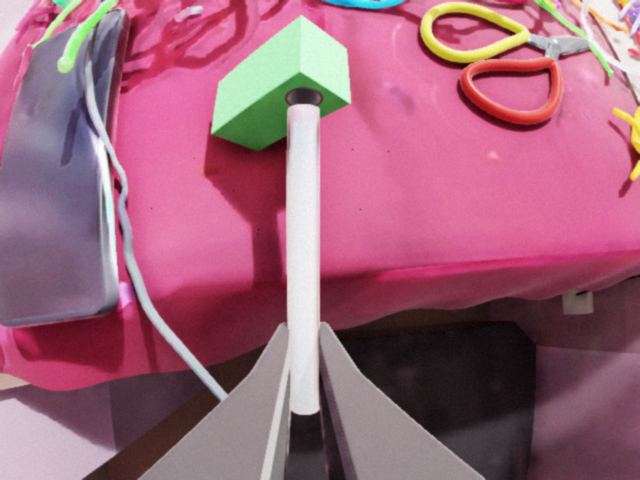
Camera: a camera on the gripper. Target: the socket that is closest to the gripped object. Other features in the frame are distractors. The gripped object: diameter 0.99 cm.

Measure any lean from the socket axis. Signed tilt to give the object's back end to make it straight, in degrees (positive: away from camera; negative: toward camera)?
-14°
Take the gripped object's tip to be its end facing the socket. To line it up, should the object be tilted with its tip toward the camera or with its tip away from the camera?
Tilt it 14° with its tip away from the camera.
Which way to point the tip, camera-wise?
Away from the camera.
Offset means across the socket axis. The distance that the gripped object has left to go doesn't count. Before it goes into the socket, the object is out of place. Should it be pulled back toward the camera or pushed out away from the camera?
Pushed out
